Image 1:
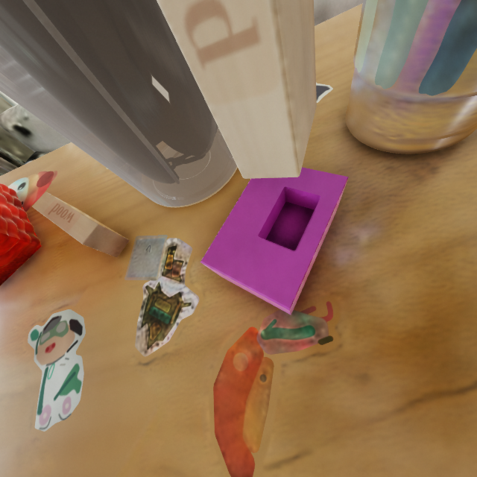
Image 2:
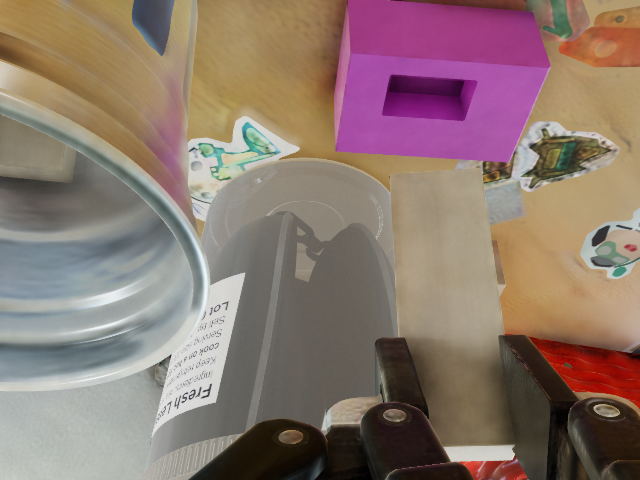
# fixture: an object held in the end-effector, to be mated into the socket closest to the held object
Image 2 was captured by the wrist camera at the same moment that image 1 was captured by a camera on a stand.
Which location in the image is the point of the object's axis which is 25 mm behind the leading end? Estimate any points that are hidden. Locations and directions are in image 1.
[252, 9]

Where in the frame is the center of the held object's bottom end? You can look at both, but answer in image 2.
[434, 185]

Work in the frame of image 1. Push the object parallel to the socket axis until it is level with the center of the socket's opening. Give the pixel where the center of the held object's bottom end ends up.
[286, 211]

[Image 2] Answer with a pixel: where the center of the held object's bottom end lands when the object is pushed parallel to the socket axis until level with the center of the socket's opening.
[422, 103]

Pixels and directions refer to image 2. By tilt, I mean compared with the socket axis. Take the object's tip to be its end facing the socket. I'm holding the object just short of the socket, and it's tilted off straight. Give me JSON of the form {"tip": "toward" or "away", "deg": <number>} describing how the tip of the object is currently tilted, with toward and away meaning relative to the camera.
{"tip": "toward", "deg": 7}

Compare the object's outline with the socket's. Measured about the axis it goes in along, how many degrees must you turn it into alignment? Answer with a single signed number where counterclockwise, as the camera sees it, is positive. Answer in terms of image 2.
-12 degrees

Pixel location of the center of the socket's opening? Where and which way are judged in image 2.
[428, 98]

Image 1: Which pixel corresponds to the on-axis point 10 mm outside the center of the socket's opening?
[288, 202]

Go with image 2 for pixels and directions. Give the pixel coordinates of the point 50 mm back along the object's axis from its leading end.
[450, 349]

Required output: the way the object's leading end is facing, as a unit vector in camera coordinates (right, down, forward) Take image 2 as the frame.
[0.01, -0.86, 0.52]

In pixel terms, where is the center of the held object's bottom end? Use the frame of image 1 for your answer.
[280, 142]

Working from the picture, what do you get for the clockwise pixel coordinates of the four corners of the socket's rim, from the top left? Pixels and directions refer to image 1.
[284, 186], [321, 195], [294, 251], [257, 236]

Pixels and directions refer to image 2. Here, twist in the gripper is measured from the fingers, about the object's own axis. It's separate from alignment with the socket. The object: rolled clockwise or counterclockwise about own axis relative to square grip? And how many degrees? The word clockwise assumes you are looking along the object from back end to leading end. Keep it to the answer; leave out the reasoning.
counterclockwise, 7°

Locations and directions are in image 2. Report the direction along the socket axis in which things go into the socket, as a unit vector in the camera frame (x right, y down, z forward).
[0.00, -0.78, 0.62]

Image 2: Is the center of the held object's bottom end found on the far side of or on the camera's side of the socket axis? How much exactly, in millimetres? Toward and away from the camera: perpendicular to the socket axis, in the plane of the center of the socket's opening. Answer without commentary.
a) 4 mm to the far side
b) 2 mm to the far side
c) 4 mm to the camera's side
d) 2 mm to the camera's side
b

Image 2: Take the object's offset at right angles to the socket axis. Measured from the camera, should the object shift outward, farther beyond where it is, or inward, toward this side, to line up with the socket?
Inward

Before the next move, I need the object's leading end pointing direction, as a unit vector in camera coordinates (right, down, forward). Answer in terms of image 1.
[0.36, 0.45, 0.82]

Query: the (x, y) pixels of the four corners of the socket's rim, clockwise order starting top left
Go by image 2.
[390, 74], [478, 80], [464, 121], [381, 115]

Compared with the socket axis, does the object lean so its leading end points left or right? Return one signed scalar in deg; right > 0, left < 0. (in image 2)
2

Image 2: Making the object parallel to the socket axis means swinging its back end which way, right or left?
right

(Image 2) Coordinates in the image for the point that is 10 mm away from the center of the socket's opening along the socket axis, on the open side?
[431, 119]

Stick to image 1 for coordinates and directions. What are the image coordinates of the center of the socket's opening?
[289, 216]

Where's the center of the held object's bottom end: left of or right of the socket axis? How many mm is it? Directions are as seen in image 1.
left, 1 mm

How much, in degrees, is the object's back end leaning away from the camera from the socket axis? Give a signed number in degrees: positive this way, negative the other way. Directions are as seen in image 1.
3

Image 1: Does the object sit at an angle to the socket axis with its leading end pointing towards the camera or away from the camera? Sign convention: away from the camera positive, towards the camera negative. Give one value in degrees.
-3
